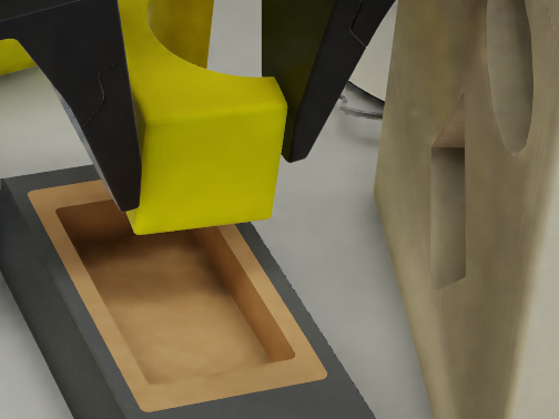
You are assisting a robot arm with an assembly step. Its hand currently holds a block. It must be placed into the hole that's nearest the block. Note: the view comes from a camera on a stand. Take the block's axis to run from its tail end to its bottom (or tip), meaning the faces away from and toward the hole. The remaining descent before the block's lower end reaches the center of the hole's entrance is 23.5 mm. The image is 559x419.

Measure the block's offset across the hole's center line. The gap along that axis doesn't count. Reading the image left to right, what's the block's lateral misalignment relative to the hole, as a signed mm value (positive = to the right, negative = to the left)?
-3 mm
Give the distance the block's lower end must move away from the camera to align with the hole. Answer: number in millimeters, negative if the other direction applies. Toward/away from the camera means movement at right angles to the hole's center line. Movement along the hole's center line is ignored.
-19
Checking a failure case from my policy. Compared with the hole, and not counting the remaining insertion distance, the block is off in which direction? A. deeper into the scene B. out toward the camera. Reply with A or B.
A
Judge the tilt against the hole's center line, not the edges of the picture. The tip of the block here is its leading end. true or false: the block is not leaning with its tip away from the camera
false
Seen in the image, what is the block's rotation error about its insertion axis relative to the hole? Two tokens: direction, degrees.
clockwise 4.2
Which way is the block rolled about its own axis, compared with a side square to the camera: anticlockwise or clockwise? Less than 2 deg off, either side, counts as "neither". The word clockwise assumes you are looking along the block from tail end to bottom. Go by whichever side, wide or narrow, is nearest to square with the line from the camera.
anticlockwise
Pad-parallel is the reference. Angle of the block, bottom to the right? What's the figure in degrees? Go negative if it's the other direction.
-7.3
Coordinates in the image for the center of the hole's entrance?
x=171, y=280
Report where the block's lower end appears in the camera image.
x=165, y=139
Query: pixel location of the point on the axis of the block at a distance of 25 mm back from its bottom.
x=174, y=44
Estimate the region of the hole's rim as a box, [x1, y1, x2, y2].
[53, 186, 298, 385]
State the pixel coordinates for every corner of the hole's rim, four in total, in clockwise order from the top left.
x=53, y=208, x=192, y=186, x=298, y=357, x=148, y=385
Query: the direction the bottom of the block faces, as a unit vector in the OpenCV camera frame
[-0.08, 0.76, 0.65]
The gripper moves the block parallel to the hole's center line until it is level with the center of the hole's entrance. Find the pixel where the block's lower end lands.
x=159, y=228
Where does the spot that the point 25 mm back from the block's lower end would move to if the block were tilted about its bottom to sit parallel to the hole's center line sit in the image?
x=172, y=39
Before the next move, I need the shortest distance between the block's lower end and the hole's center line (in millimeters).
19 mm
